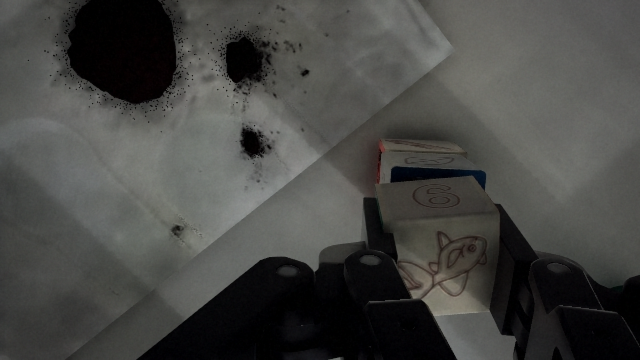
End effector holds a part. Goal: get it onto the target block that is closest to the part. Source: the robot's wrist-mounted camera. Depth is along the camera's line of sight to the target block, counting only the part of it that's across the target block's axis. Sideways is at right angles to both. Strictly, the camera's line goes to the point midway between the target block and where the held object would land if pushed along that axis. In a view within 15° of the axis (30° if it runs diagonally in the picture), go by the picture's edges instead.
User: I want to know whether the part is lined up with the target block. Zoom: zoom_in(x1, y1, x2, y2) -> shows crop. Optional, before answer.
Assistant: zoom_in(300, 160, 500, 360)
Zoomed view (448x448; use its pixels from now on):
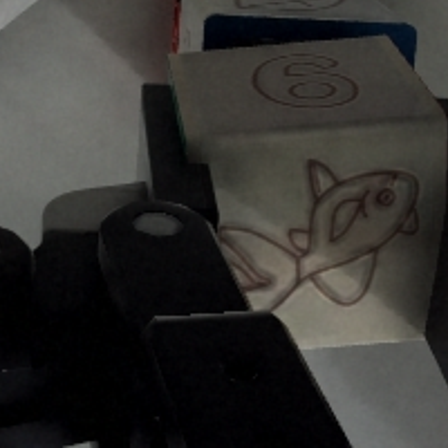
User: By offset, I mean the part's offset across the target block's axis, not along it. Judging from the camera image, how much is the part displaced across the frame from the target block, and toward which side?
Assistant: 4.4 mm toward the left
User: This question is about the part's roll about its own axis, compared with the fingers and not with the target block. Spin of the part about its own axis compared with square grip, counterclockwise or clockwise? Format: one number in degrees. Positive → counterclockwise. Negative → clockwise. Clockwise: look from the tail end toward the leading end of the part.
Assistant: 8
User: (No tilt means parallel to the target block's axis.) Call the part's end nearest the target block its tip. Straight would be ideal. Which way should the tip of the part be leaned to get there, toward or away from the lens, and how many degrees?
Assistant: Away from the lens, 6°
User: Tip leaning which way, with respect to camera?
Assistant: Toward the camera.
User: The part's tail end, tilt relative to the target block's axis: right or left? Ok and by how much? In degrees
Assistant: Left, 3 degrees
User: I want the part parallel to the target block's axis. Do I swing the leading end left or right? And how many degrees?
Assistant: Left, 3 degrees
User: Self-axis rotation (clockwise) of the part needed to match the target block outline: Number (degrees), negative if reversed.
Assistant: 8
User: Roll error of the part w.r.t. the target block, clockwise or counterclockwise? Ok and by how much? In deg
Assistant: Counterclockwise, 8 degrees
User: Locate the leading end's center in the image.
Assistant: (279, 141)
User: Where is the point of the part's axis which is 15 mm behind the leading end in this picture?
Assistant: (298, 188)
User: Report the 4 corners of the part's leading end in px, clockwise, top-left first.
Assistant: (165, 51), (385, 32), (387, 227), (178, 244)
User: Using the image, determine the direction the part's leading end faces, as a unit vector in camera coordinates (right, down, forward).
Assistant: [0.01, -0.33, 0.94]
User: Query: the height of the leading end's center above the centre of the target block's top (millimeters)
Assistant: 1.8 mm
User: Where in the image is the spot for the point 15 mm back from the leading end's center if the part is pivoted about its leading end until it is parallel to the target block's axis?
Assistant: (298, 175)
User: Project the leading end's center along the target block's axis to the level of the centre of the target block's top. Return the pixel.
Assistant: (277, 138)
